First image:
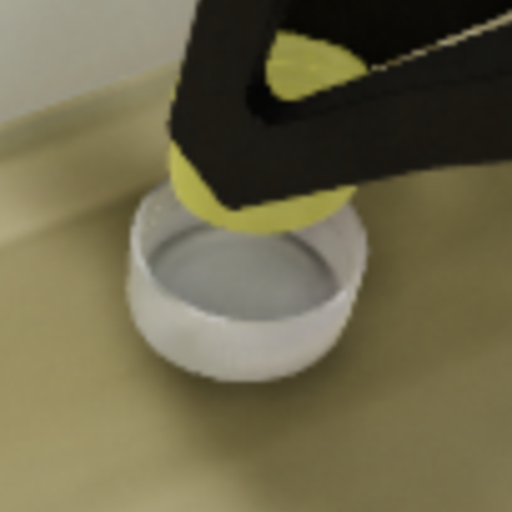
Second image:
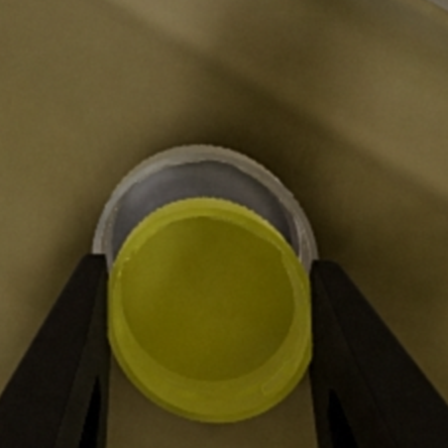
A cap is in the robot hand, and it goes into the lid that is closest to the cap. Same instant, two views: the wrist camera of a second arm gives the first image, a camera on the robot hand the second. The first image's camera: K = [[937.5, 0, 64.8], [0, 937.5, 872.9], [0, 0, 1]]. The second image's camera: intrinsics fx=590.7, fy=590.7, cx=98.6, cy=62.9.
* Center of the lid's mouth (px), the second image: [202, 264]
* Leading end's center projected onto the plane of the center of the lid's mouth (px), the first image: [250, 239]
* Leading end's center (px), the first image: [263, 171]
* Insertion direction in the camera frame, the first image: [0.00, 0.33, 0.94]
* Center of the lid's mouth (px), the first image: [249, 238]
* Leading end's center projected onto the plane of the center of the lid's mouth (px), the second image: [202, 266]
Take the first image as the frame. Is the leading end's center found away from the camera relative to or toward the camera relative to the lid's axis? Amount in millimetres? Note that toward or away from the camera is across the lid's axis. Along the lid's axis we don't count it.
0 mm
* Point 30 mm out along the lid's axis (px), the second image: [214, 345]
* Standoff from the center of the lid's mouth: 11 mm
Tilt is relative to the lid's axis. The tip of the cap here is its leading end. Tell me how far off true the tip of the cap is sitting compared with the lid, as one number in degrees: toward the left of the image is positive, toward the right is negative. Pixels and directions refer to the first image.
-4°
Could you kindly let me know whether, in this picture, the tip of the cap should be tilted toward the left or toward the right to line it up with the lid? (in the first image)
The tip should be tilted toward the left.
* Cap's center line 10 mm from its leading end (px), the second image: [208, 312]
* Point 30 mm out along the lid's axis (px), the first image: [289, 28]
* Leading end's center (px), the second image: [205, 290]
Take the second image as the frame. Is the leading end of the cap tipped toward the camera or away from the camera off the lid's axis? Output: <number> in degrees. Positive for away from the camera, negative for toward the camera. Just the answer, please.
4
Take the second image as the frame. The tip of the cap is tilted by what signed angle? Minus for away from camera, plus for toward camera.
-4°
